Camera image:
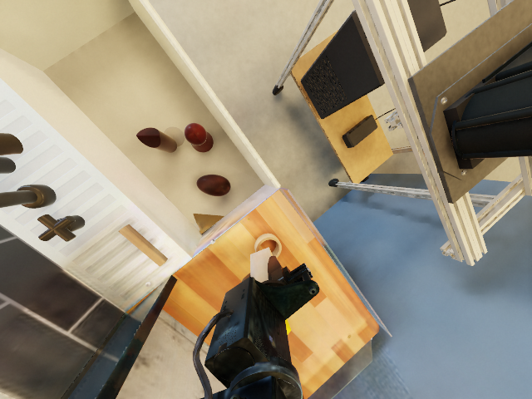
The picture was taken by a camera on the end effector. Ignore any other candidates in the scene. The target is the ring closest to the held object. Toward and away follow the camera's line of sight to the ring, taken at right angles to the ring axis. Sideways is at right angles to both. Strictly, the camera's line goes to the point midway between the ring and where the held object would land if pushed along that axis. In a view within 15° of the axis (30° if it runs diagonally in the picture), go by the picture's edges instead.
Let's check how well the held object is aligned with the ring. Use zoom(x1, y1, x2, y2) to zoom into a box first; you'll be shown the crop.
zoom(220, 220, 320, 320)
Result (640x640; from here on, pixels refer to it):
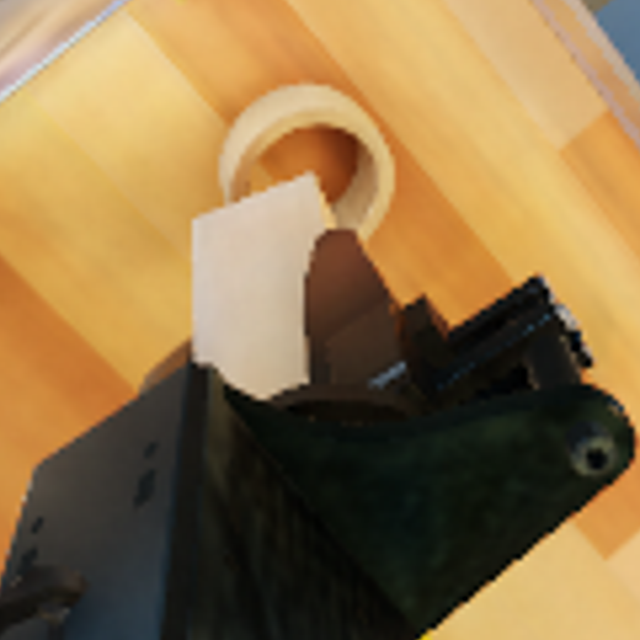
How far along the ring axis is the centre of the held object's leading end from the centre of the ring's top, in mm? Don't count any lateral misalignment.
14.4 mm
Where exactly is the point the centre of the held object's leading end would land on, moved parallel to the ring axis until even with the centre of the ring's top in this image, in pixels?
x=263, y=215
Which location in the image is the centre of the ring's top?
x=313, y=188
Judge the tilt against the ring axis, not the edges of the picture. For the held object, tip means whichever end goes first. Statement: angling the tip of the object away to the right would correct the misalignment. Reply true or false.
false
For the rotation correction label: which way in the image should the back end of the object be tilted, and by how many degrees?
Right, 9°
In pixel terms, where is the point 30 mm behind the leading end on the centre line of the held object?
x=290, y=349
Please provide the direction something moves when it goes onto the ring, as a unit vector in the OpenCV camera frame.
[-0.22, -0.17, 0.96]
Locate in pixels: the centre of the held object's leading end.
x=276, y=247
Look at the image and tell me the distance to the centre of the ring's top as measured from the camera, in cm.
25.0 cm
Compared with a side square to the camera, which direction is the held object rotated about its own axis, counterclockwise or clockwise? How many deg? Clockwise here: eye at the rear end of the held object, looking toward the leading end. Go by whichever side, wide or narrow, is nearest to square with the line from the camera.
Counterclockwise, 14 degrees
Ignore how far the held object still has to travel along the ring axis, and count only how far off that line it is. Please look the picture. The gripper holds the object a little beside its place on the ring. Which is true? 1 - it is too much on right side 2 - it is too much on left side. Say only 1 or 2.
2
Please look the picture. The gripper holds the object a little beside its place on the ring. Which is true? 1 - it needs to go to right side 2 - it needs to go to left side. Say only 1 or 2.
1
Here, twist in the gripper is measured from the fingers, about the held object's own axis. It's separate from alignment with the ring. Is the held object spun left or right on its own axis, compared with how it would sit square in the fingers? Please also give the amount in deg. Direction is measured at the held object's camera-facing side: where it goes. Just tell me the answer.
Right, 15 degrees
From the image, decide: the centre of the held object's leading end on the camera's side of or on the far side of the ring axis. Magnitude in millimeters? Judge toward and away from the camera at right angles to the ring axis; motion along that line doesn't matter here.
Far side, 0.4 mm
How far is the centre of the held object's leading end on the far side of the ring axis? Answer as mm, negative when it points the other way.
0.4
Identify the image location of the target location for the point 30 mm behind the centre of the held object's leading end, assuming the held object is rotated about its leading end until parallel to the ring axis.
x=308, y=330
